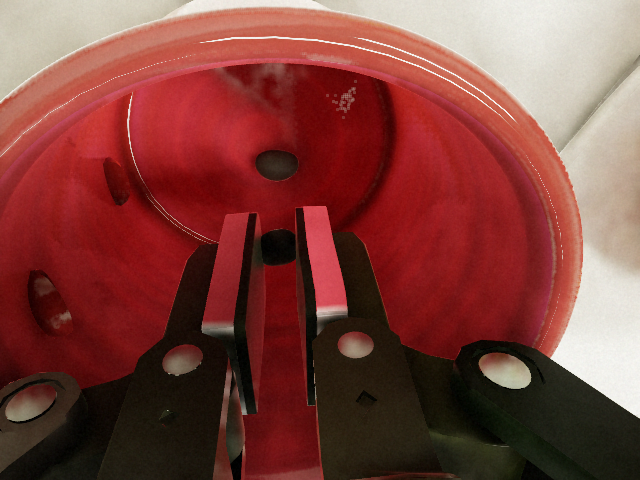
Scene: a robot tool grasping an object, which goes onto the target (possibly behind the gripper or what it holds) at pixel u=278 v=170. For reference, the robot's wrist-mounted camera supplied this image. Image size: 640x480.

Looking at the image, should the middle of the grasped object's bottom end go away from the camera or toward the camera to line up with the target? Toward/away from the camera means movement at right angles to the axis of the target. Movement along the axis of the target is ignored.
Toward
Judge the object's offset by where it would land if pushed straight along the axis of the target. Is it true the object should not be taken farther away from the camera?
Yes
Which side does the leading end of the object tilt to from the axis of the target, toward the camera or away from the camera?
Toward
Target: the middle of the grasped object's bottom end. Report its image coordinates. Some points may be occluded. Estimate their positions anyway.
x=277, y=241
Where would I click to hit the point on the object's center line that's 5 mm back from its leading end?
x=279, y=257
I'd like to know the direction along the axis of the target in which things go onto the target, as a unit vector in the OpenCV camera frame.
[-0.14, -0.55, 0.82]
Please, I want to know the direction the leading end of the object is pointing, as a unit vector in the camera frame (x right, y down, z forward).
[-0.14, -0.67, 0.73]
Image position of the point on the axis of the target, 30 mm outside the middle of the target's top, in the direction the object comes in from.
x=287, y=227
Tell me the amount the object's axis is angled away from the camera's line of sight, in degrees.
42 degrees
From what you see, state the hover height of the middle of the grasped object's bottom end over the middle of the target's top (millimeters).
32.3 mm
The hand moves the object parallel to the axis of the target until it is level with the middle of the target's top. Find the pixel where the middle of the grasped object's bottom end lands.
x=270, y=178
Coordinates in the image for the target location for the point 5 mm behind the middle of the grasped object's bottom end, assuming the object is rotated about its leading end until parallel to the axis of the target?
x=279, y=254
